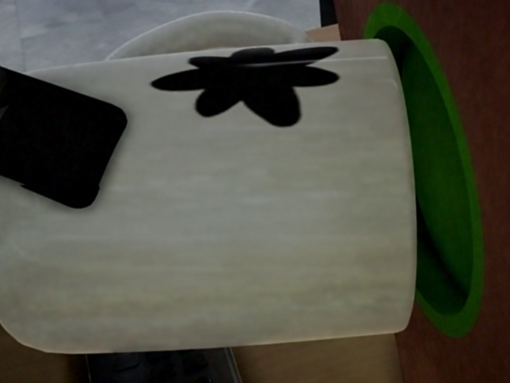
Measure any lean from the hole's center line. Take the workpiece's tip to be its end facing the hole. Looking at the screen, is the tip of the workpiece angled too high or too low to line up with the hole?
Too low

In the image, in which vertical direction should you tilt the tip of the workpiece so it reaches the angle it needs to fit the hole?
Up

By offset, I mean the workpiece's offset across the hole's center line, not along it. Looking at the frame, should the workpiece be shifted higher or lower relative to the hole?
Higher

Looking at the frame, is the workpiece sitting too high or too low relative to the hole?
Too low

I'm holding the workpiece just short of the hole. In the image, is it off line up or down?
down

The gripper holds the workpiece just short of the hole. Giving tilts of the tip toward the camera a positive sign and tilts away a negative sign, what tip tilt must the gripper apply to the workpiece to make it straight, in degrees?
-6°

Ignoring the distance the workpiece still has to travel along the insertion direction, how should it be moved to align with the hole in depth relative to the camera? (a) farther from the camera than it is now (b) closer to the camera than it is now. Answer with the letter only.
a

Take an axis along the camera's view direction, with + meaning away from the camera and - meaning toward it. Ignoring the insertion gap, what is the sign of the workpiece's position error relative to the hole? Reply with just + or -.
-
